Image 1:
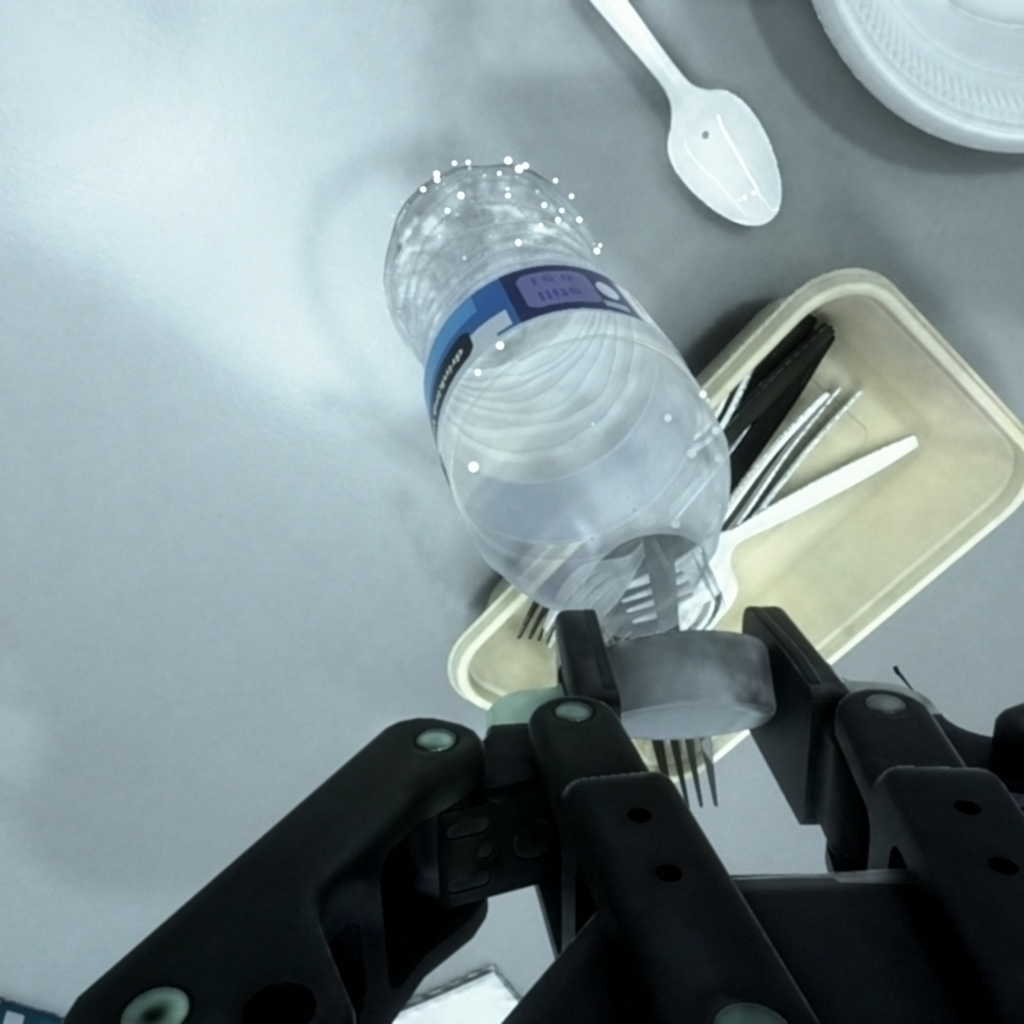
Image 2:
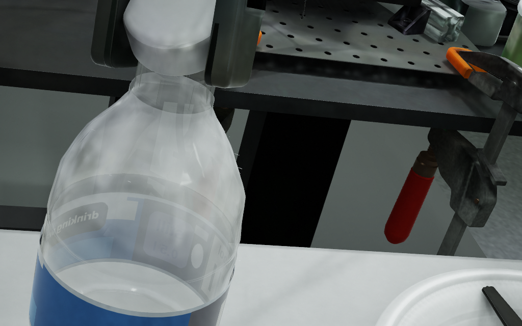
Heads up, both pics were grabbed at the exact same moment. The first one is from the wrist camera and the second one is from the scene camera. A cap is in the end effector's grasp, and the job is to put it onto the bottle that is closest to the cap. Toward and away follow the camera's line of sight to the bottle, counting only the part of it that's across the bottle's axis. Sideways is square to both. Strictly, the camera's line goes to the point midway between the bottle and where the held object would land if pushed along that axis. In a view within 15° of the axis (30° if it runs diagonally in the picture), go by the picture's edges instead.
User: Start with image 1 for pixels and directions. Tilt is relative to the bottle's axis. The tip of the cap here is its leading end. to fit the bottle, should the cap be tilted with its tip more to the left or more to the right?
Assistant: left
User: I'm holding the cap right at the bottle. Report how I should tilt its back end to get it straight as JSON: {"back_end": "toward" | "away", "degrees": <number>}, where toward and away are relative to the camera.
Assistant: {"back_end": "toward", "degrees": 25.4}
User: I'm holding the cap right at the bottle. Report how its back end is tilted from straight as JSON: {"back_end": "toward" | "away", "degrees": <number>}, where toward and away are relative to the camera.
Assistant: {"back_end": "away", "degrees": 25.4}
